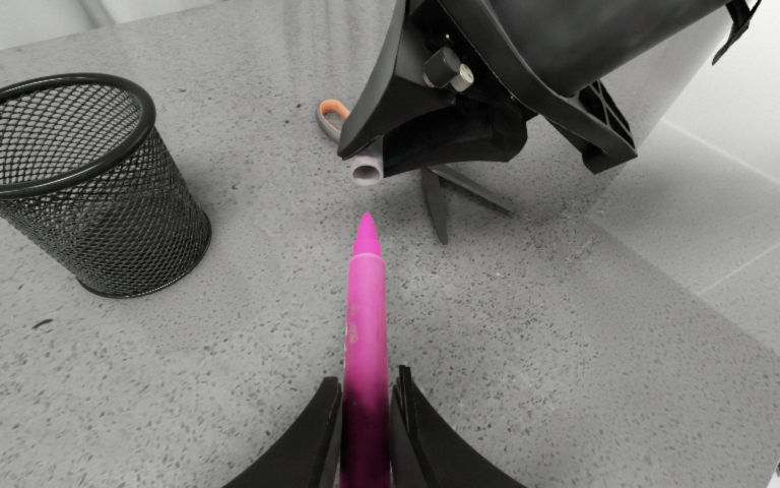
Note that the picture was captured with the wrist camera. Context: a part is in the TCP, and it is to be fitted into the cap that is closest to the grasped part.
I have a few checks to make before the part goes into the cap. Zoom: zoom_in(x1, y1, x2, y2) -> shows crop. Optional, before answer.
zoom_in(300, 130, 440, 270)
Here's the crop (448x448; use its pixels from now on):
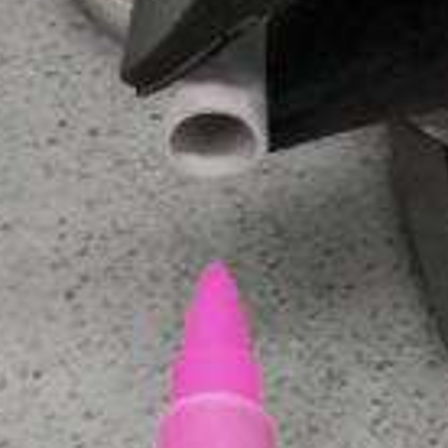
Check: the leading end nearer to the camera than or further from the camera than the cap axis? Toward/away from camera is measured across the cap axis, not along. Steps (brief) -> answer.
Leading end at (215, 264), cap at (213, 143)
Gap along the axis ≈ 17.9 mm
Pushed straight in, it lands at (216, 168)
Its miss has a component of 25.0 px further from the camera
Scale that way ≈ 4.8 px/mm
Offset = 25.0 / 4.8 = 5.2 mm
Final answer: further
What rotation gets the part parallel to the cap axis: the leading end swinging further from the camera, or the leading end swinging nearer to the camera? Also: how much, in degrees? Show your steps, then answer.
If it were straight, the part would be seen about 52° from end-on
It's seen about 53° from end-on
Its back end leans 53 - 52 = 1° further from the camera, so its leading end points nearer to the camera
Final answer: 1° further
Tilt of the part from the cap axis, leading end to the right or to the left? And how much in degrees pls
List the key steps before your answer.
Leading end at (215, 264)
20 mm back along its center line: (214, 388)
If it were straight, that would be at (215, 387)
The difference has a component of 0.3 px to the left
At about 7.76 px/mm, that's 0.3 / 7.76 = 0.0 mm
Its back end leans asin(0.0 / 20) = 0° that way
Final answer: 0°
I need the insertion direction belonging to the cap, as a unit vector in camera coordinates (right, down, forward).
[-0.03, -0.84, 0.55]
